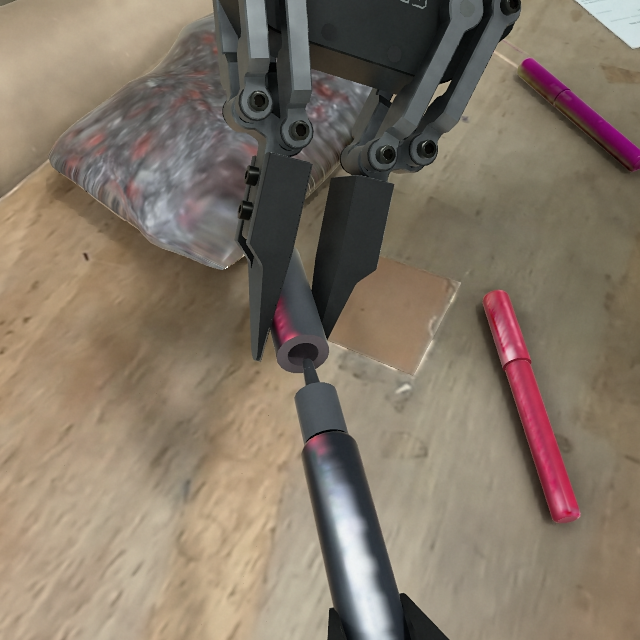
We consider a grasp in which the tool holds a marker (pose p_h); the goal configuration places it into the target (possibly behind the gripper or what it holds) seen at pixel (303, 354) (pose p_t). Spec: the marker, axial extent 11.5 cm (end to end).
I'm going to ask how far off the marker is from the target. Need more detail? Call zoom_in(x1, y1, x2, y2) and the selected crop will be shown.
zoom_in(220, 320, 380, 480)
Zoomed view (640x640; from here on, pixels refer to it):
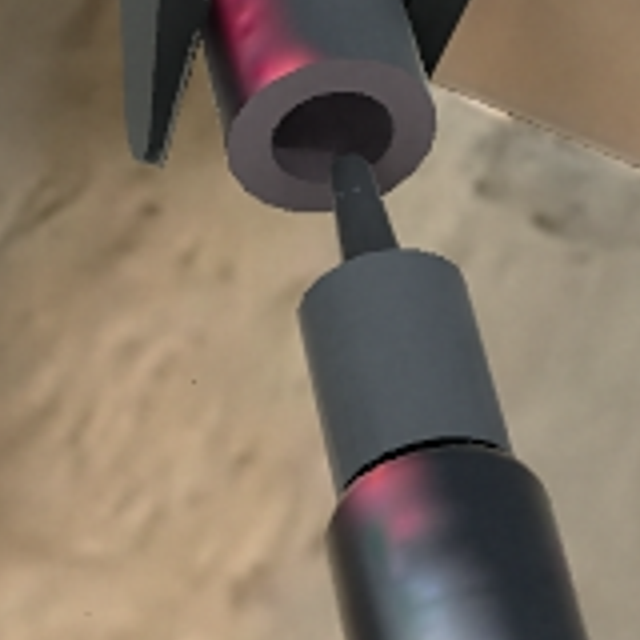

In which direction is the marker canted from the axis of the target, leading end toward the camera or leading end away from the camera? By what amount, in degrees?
toward, 4.5°

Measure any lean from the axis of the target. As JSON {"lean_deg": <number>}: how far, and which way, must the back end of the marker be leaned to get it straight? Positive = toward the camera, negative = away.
{"lean_deg": 4.5}

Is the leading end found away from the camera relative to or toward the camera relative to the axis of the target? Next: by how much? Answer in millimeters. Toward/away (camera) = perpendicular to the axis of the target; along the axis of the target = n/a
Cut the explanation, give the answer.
toward, 0.1 mm

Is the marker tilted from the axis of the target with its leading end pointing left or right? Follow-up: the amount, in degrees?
right, 1.1°

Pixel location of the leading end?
(347, 165)

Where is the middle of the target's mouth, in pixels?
(332, 137)

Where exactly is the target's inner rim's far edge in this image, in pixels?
(344, 180)

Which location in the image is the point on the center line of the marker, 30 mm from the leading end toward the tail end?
(437, 525)

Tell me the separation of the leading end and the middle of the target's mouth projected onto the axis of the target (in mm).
3.1 mm

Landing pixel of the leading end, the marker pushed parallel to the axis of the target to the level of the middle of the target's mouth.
(339, 135)

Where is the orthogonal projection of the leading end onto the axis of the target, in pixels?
(340, 167)
